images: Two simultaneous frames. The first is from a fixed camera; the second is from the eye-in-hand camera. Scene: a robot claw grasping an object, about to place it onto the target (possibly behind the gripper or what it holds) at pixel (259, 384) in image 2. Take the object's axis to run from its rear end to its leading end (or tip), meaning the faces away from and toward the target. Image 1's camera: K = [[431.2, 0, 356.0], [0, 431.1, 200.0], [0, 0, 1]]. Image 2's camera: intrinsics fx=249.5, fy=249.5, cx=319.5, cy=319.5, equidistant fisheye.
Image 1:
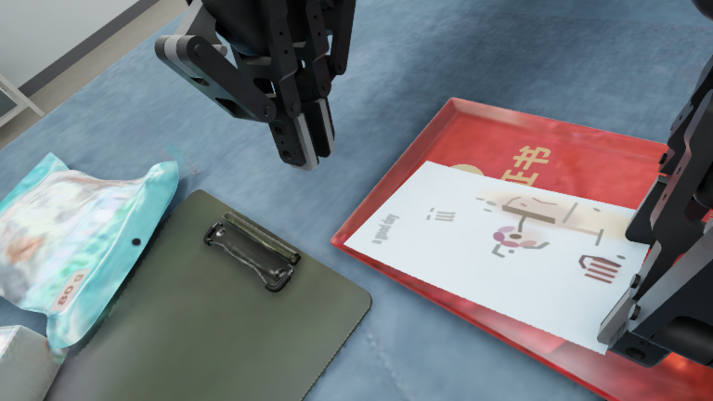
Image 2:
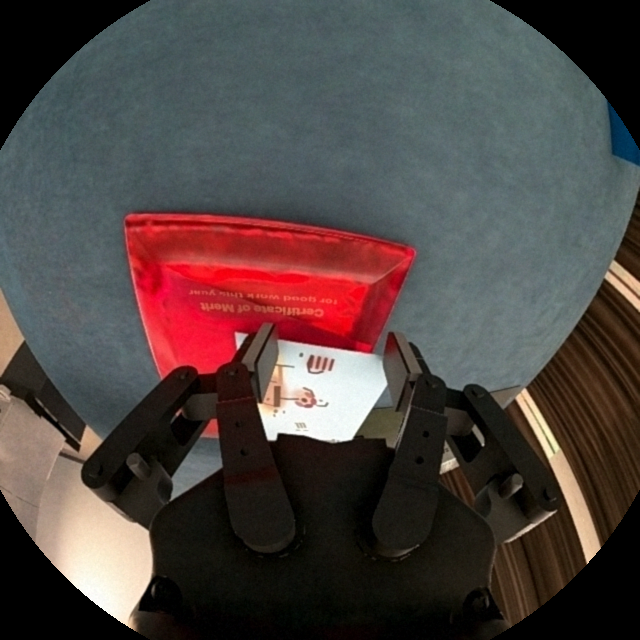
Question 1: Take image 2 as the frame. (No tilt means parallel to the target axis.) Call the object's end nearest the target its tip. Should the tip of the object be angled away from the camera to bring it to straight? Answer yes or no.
yes

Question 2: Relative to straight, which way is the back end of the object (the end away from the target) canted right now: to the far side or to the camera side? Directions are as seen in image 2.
Far side

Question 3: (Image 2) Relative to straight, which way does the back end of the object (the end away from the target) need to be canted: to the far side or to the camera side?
Camera side

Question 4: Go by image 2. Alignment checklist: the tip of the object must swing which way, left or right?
left

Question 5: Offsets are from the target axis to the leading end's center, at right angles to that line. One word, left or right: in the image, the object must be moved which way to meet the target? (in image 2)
left

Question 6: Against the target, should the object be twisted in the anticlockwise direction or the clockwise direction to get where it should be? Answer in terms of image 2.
clockwise

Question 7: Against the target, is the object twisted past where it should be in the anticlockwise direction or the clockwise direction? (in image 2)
anticlockwise

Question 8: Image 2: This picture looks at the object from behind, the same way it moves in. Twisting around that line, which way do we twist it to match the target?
Clockwise.
